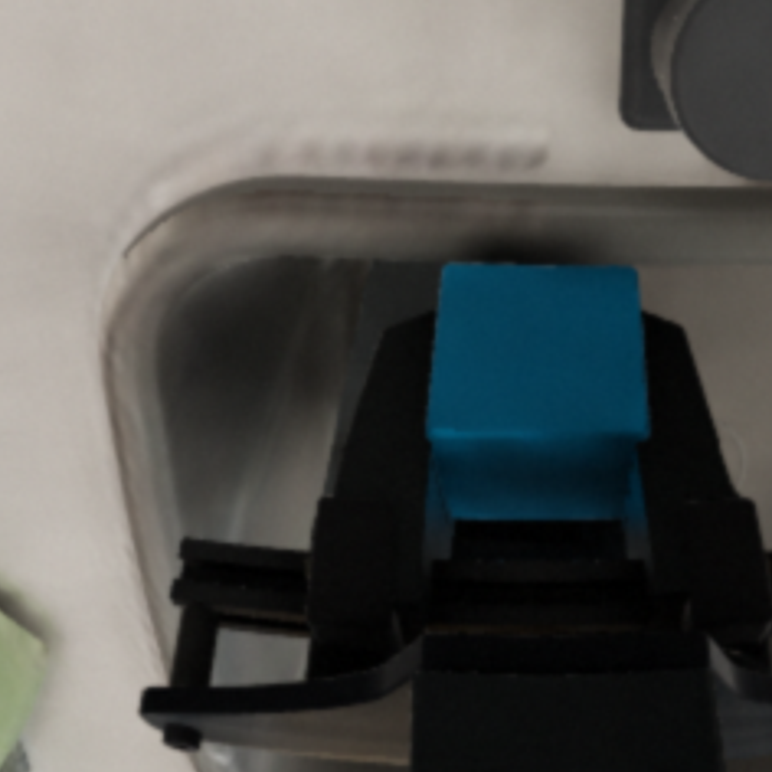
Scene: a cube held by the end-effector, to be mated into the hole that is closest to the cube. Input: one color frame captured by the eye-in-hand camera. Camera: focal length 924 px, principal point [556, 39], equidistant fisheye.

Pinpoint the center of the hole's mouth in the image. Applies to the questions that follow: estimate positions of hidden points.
[491, 455]
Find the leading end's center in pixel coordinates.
[533, 440]
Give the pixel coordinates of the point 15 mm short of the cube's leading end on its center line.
[538, 396]
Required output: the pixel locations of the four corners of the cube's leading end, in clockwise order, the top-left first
[449, 360], [620, 366], [628, 525], [436, 519]
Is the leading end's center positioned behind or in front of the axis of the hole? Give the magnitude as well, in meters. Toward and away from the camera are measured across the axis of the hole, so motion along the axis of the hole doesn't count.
0.0004 m in front
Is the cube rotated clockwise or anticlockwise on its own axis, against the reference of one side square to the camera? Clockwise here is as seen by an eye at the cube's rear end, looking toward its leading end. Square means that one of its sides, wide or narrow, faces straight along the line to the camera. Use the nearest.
anticlockwise
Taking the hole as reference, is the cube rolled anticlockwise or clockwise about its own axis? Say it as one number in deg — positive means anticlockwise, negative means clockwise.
1
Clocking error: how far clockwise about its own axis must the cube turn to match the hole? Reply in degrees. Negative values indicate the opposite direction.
1
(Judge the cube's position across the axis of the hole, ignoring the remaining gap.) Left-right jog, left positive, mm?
6.9 mm
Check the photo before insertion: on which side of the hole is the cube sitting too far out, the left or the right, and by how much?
The right, 6.9 mm
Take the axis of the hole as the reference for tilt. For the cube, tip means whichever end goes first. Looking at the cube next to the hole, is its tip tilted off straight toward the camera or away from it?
Its tip is tilted off away from the camera.
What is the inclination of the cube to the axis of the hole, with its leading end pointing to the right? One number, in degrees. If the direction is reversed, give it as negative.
1
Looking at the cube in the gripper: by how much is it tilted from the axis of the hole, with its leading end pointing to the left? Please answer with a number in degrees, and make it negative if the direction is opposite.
-1
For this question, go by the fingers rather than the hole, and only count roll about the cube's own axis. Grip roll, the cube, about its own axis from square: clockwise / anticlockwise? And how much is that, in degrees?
2° clockwise
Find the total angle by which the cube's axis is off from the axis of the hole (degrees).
6
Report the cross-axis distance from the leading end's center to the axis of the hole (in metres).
0.0069
